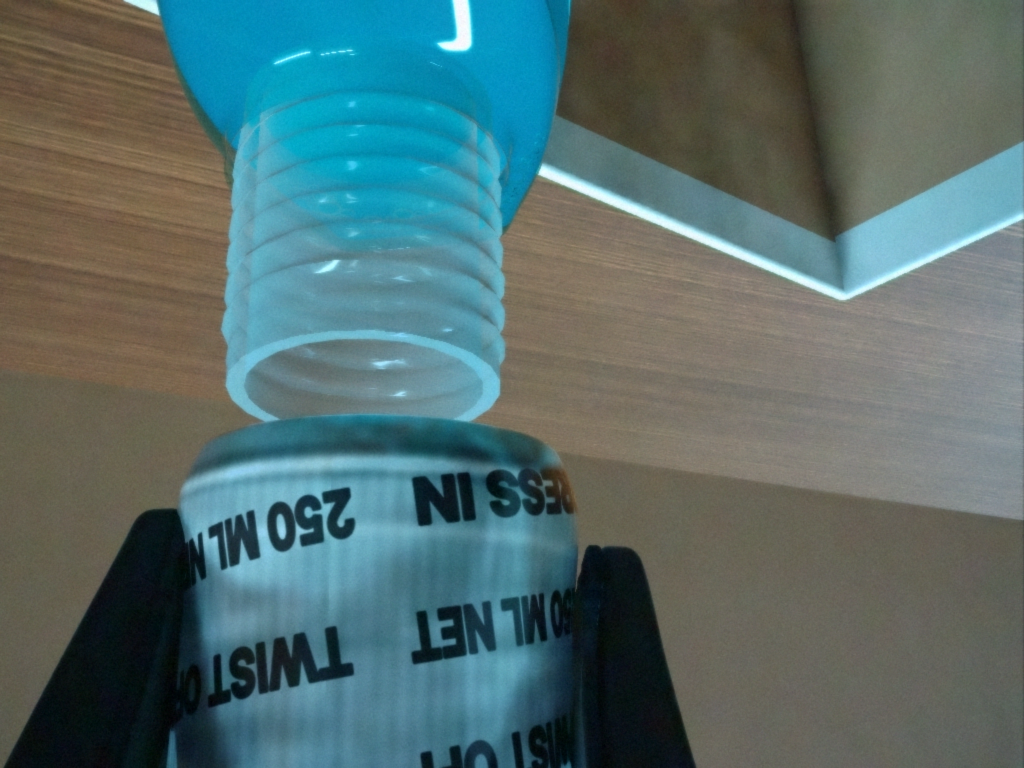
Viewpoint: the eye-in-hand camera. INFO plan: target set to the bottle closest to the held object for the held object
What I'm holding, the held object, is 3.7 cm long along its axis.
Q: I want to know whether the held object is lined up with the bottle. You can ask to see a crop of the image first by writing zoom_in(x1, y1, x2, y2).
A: zoom_in(110, 178, 700, 768)
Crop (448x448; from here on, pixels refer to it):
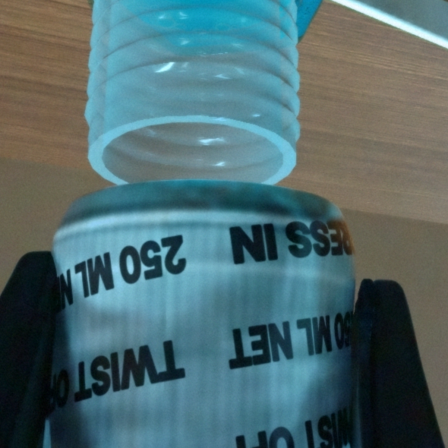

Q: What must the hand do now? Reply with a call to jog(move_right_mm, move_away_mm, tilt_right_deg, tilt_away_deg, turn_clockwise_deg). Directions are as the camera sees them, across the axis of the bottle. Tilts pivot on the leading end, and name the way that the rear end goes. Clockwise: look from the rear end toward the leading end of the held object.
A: jog(-1.6, -0.3, 1, -8, 0)

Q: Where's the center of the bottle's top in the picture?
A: (193, 161)

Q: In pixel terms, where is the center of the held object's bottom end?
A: (207, 211)

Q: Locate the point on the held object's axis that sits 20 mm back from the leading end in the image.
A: (202, 396)

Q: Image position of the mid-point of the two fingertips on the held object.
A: (203, 311)

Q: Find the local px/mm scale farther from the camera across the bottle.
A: 3.5

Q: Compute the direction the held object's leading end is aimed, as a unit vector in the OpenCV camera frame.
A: [0.00, -0.96, 0.28]

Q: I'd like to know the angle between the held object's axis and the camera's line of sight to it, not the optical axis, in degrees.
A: 77°

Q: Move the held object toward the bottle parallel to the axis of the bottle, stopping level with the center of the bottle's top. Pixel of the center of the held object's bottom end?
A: (207, 162)

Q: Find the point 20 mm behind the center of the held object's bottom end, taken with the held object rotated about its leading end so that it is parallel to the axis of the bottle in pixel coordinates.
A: (205, 393)
